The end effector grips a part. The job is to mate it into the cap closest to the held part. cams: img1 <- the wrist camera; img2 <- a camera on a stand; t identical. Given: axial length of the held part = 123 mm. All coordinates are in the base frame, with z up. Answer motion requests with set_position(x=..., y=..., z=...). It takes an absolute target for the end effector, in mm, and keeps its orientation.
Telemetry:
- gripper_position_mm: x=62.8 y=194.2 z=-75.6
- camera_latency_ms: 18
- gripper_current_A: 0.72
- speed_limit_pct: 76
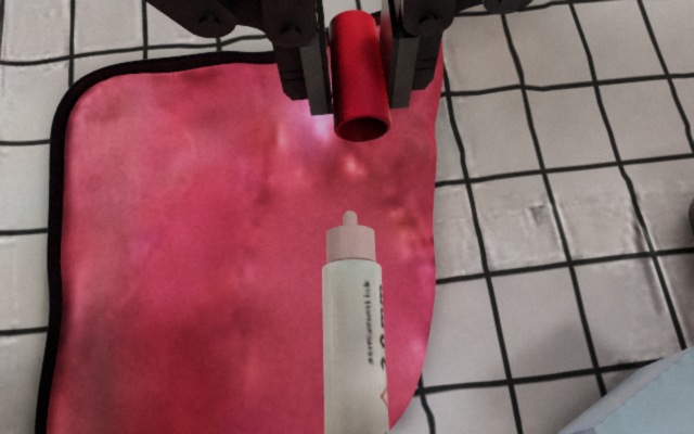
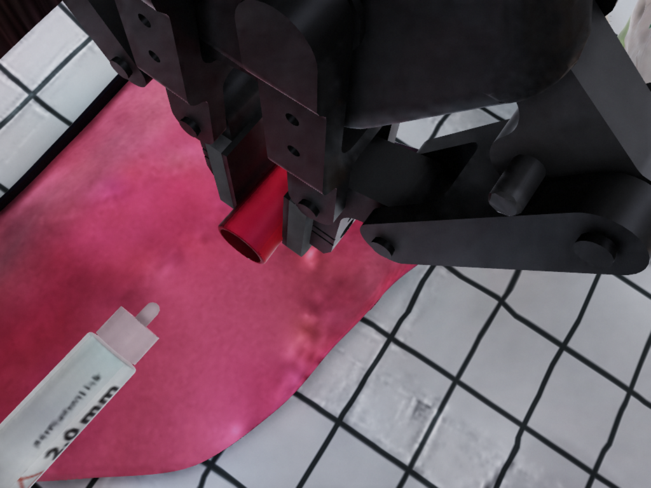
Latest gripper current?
0.72 A
